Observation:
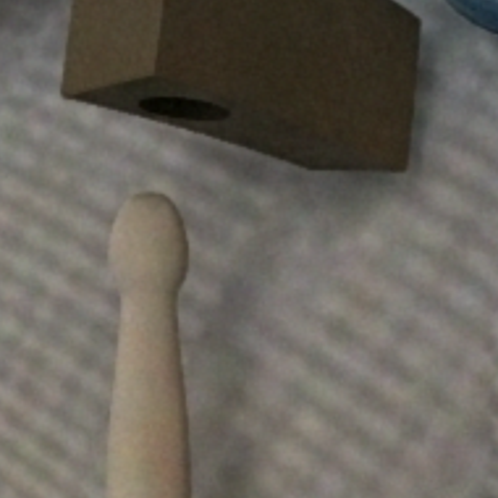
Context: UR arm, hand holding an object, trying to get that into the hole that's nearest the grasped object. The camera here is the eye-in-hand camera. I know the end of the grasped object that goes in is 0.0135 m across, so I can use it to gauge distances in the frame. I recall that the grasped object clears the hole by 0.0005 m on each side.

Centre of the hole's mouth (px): [184, 109]
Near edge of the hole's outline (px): [186, 98]
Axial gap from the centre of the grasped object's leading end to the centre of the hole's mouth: 13.3 mm
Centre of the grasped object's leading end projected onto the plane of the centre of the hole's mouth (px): [157, 117]
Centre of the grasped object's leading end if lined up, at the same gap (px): [174, 188]
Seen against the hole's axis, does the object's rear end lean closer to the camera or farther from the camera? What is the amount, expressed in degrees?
Farther, 3°
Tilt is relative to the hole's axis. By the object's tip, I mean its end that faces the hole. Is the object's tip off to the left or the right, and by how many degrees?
The left, 7°
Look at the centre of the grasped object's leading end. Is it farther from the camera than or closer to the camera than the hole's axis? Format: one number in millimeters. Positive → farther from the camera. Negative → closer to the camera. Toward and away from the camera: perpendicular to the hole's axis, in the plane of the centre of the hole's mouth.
+8.2
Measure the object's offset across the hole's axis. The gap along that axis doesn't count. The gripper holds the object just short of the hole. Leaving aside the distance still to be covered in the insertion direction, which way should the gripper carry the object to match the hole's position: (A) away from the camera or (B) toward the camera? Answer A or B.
B
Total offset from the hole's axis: 9.1 mm
